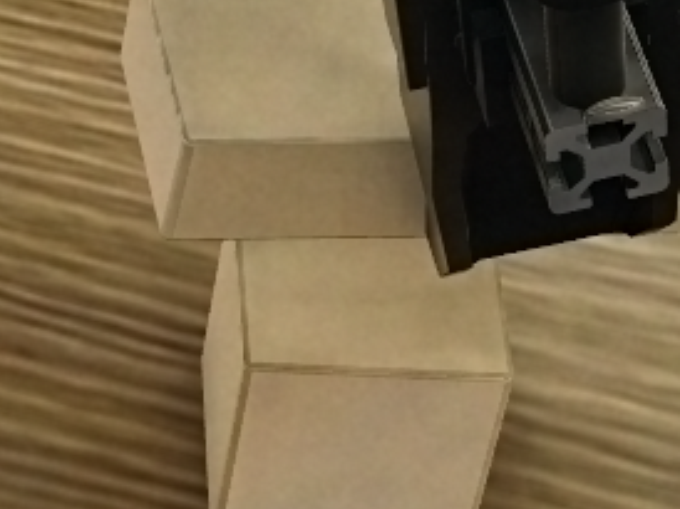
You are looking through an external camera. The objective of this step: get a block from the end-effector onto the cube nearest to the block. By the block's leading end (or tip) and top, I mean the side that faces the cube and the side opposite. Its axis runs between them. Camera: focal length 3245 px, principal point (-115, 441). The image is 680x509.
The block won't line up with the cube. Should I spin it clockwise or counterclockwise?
Spin it 7° clockwise.
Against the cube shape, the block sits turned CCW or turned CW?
CCW
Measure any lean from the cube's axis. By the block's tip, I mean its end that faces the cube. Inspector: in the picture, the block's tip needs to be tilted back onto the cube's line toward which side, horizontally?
Right
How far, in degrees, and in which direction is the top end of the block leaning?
3° to the right
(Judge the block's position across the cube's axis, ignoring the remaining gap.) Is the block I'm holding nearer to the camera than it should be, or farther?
It's nearer than it should be.
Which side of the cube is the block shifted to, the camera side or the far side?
The camera side, 5 mm.
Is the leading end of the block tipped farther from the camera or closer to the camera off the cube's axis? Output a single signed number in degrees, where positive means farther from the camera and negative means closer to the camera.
-1
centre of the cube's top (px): (369, 277)
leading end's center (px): (419, 142)
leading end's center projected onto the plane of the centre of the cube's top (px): (380, 314)
